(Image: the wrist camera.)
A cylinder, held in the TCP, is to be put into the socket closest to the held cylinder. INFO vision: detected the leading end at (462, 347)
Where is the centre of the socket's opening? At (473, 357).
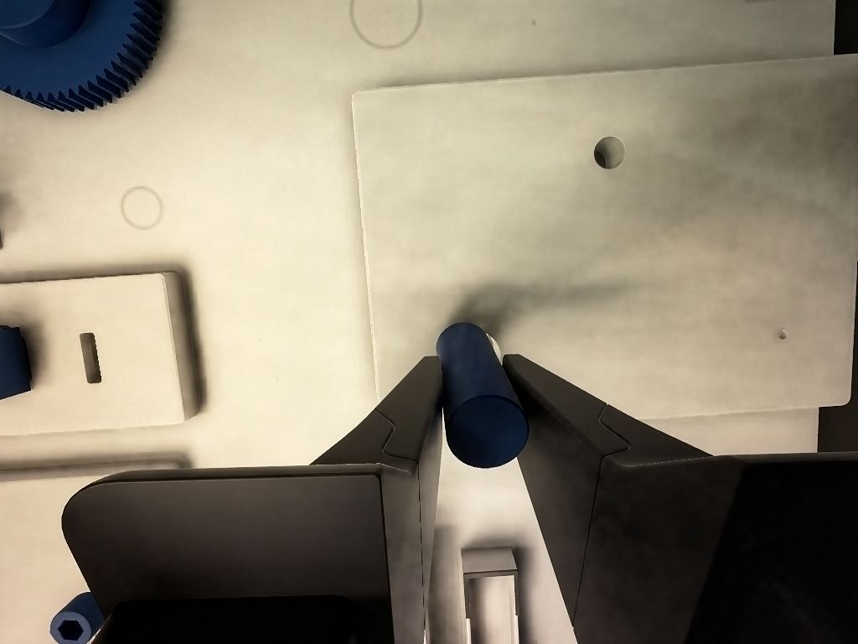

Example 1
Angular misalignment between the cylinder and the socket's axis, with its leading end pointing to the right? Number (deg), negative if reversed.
-1.3

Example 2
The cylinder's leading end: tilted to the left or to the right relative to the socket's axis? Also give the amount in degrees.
1.3° left

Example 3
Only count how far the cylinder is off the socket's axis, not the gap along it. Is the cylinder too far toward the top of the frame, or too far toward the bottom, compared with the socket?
Too far toward the top

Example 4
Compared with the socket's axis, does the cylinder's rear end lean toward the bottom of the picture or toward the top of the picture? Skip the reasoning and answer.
Down

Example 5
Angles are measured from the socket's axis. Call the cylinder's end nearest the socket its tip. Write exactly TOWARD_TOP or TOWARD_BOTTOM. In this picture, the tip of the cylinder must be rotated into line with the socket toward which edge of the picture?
TOWARD_BOTTOM

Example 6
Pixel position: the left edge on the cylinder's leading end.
(435, 347)

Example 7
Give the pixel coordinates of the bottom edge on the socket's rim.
(472, 383)

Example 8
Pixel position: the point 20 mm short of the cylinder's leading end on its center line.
(470, 374)

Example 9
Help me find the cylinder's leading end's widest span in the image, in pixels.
54

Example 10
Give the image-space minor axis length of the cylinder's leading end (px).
50

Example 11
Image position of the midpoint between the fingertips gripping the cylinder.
(465, 374)

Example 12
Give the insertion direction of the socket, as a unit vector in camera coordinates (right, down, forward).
[0.00, -0.12, 0.99]

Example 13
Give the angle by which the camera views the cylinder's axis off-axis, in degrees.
20.8

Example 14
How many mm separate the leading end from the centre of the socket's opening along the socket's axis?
Unclear from nearly end-on: about 0 to 10 mm. A side view would help.

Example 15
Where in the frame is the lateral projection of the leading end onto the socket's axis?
(474, 359)

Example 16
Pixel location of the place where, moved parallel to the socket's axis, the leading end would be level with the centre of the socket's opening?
(462, 346)
